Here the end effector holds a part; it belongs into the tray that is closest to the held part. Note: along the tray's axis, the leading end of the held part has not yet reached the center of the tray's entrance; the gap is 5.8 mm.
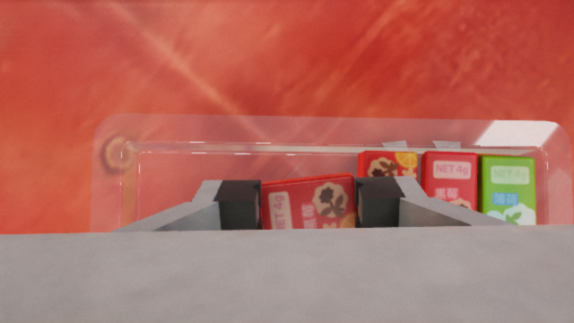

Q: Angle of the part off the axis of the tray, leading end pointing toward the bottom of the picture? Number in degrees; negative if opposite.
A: -11
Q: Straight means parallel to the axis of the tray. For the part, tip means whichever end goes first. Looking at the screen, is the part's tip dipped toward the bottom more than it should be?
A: No
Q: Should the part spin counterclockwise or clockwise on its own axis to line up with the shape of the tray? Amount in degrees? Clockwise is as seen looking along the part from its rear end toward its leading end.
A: 8° clockwise
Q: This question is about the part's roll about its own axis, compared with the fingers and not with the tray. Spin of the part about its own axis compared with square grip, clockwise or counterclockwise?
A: counterclockwise
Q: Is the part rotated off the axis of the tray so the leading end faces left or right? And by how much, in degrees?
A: 5° right
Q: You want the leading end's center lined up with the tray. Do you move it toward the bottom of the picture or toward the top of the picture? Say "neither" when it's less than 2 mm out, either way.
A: up
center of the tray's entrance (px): (339, 196)
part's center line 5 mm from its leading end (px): (308, 211)
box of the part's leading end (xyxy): [257, 171, 358, 241]
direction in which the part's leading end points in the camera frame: [0.03, -0.13, 0.99]
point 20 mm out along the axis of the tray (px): (354, 198)
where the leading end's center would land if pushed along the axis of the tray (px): (305, 205)
